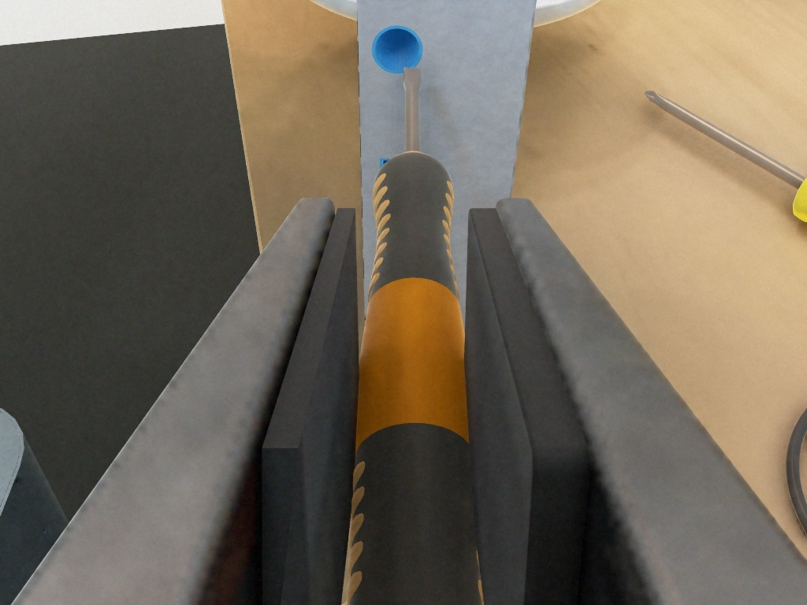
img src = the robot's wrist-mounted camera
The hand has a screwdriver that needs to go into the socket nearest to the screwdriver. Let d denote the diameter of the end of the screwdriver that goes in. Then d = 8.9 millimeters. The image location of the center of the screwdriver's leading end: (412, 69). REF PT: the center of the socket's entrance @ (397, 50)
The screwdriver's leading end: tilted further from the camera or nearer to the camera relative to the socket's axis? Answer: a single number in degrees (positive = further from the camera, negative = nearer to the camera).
0.9
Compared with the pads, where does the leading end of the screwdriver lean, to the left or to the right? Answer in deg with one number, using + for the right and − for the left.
-0.2
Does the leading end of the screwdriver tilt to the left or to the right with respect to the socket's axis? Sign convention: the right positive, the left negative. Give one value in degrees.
-0.5
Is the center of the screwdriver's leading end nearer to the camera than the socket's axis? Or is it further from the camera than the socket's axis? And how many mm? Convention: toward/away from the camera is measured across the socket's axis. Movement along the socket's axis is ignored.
Nearer, 3 mm
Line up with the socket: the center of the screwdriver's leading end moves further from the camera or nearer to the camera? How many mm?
Further, 3 mm
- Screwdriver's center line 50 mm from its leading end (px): (414, 215)
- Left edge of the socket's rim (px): (374, 49)
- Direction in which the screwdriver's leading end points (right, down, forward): [0.00, -0.67, 0.74]
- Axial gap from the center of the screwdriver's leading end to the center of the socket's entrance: 14 mm
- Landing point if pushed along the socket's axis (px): (412, 38)
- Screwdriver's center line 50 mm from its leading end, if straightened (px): (410, 219)
